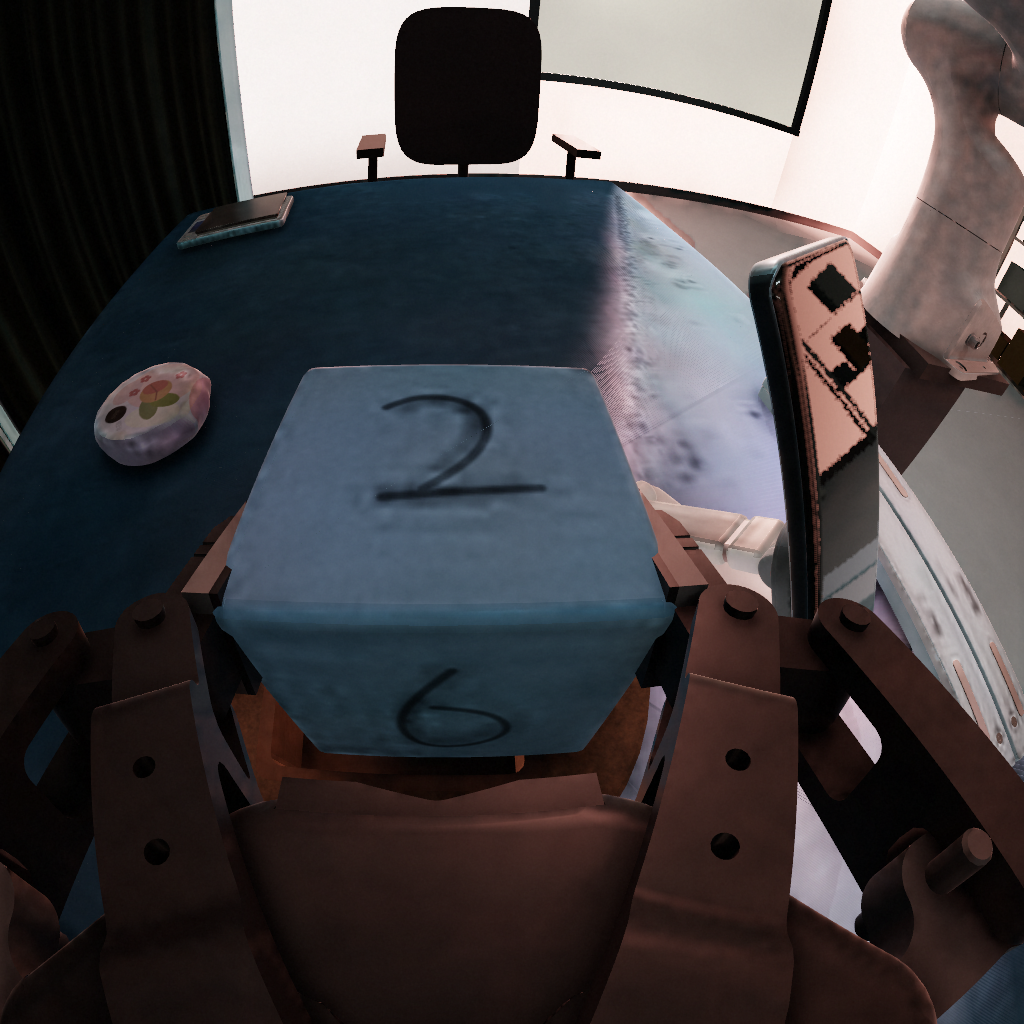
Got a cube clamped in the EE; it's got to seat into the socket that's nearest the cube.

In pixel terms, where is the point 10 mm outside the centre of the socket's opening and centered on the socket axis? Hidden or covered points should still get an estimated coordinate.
(391, 639)
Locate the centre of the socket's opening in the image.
(395, 652)
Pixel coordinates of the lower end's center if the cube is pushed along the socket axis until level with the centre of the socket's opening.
(449, 648)
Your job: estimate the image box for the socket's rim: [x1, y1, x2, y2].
[268, 549, 525, 773]
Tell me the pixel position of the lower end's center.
(448, 637)
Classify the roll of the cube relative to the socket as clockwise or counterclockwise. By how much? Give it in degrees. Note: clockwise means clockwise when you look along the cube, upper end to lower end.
0 degrees
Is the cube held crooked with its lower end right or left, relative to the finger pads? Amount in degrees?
0 degrees
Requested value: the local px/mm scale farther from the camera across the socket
3.1
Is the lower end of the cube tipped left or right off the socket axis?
Left
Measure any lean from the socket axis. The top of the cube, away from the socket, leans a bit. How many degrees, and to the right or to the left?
2° to the right
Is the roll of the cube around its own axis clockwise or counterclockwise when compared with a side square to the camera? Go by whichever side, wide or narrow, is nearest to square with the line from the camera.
Clockwise
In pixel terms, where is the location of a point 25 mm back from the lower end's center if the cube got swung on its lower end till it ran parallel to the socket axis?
(444, 596)
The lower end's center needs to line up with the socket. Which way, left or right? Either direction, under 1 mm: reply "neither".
Left
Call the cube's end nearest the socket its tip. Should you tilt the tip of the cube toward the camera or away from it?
away
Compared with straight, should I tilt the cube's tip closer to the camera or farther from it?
Farther from the camera.
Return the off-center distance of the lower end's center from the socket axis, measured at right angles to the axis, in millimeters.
16.1
